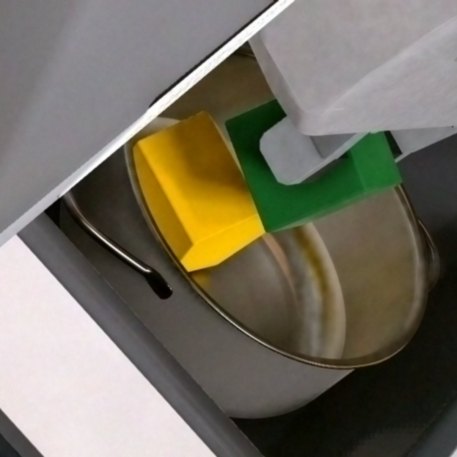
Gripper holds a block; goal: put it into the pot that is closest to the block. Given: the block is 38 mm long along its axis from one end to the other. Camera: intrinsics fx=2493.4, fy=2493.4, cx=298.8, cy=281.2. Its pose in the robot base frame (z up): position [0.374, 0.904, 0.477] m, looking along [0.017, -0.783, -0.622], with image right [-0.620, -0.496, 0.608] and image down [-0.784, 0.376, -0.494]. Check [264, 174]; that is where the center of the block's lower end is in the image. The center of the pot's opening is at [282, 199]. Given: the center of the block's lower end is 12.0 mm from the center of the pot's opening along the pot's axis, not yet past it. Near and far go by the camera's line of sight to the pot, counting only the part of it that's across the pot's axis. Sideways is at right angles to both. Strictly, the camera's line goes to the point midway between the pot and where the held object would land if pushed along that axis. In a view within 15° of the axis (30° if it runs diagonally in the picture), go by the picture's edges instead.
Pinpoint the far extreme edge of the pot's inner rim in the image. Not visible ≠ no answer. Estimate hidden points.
[360, 131]

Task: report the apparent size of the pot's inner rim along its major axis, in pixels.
359 px

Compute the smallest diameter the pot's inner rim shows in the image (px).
219 px

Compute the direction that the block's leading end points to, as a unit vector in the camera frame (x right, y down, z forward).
[-0.81, 0.33, 0.49]

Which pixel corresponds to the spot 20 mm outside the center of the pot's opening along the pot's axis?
[320, 166]

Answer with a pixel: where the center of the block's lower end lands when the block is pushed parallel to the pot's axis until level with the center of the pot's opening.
[241, 193]

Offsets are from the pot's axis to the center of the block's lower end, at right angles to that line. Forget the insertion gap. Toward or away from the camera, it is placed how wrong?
Too much toward the camera

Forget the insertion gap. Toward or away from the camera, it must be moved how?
Away from the camera

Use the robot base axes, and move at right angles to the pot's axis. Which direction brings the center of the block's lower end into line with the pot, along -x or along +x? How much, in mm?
-x, 8.8 mm

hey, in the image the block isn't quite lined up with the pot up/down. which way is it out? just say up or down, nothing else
up

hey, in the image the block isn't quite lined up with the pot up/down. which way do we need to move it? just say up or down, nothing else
down

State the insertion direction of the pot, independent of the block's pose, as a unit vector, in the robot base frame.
[0.00, 0.00, -1.00]

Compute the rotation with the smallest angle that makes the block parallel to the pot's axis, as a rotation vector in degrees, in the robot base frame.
[-8, 14, 0]

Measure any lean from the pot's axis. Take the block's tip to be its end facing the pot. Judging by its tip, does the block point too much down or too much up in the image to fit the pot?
up

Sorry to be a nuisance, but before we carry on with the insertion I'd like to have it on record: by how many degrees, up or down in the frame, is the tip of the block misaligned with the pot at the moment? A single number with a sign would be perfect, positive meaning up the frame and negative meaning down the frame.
+15°

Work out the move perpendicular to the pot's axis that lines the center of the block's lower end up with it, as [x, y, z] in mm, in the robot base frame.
[-8.8, -14.5, 0.0]

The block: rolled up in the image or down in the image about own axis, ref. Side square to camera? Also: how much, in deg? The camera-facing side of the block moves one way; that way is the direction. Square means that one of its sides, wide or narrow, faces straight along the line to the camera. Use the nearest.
up, 6°

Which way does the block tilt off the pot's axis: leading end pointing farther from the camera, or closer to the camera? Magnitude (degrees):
closer, 7°

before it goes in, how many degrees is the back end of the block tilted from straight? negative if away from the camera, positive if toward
-7°
